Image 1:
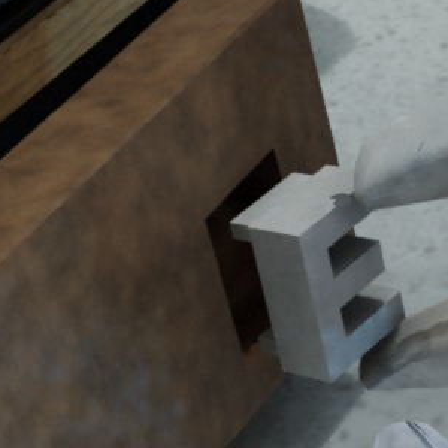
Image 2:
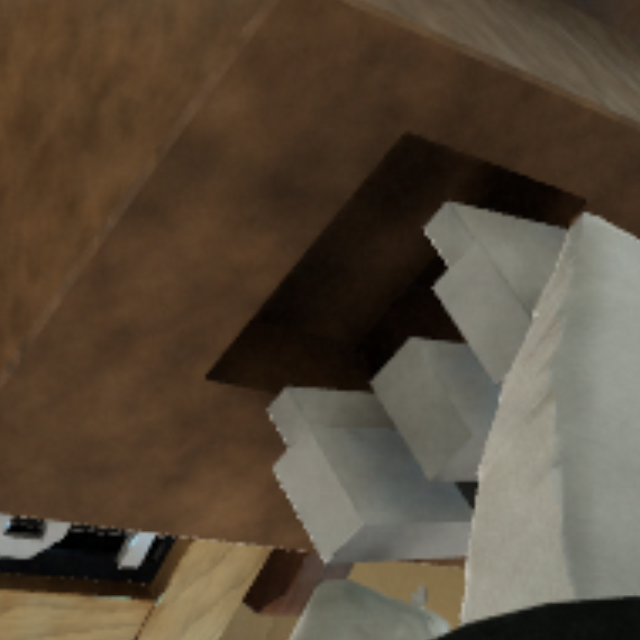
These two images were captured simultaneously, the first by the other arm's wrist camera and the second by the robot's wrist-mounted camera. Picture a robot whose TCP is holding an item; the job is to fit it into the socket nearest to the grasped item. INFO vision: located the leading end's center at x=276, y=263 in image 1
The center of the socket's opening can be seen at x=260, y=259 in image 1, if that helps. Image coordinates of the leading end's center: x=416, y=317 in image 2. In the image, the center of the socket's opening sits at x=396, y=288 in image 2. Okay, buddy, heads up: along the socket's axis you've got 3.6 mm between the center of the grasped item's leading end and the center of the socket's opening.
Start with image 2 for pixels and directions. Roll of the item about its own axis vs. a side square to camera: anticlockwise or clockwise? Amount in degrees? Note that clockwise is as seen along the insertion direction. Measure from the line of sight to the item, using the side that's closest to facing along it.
anticlockwise, 29.4°
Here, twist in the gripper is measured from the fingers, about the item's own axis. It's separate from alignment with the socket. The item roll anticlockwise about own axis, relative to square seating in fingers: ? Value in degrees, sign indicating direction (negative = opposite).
-9.1
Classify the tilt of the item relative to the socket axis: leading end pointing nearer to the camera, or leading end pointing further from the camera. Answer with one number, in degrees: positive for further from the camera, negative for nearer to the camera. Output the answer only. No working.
-7.0
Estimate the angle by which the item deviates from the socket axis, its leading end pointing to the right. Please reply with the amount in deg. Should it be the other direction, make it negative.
-5.5
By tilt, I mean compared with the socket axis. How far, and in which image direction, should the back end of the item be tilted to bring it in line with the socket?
5.5° to the left
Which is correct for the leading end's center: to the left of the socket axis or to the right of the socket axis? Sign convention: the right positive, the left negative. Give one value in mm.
0.4
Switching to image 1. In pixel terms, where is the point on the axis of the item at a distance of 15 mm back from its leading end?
x=345, y=277
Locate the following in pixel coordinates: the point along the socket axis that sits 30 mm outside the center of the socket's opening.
x=414, y=271
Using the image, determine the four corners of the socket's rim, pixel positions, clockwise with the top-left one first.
x=273, y=147, x=311, y=296, x=247, y=370, x=204, y=219
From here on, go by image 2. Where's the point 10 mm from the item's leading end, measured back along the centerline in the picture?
x=468, y=399
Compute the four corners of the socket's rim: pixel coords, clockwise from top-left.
x=405, y=131, x=589, y=200, x=390, y=416, x=202, y=379
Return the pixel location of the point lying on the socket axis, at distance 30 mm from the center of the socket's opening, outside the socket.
x=525, y=545
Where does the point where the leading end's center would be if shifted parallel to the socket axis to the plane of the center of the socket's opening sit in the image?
x=402, y=289
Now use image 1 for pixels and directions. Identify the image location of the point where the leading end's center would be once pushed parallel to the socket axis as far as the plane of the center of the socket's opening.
x=258, y=261
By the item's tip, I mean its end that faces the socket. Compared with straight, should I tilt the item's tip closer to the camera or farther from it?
Closer to the camera.
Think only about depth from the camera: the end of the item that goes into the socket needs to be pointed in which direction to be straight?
Toward the camera
